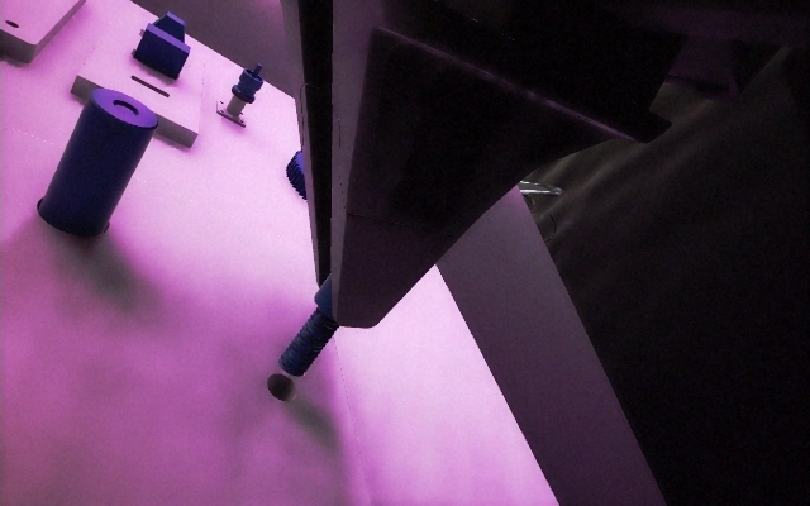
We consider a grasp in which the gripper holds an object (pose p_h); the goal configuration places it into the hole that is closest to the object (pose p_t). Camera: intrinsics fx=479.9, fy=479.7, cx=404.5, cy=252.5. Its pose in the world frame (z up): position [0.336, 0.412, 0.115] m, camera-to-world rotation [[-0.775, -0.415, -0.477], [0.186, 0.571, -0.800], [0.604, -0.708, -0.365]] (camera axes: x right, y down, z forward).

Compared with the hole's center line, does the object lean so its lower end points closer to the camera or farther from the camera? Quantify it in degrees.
Closer, 13 degrees
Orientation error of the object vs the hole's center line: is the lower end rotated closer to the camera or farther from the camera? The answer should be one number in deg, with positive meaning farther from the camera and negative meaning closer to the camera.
-13
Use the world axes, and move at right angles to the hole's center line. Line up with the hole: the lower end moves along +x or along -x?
-x
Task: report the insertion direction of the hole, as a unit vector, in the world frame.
[0.00, 0.00, -1.00]
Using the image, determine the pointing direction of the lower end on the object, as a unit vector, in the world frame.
[0.06, 0.22, -0.97]
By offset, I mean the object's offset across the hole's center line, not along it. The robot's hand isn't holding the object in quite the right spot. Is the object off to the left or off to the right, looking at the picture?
It's off to the left.
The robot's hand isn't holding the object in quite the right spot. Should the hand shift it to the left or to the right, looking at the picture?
It should shift it to the right.
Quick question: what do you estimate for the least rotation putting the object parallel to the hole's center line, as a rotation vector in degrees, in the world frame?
[-13, 3, 0]
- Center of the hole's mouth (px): (282, 387)
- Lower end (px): (291, 367)
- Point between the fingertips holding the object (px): (339, 305)
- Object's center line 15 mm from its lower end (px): (322, 324)
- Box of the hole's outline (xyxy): [267, 373, 296, 400]
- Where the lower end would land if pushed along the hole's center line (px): (277, 383)
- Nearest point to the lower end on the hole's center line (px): (296, 370)
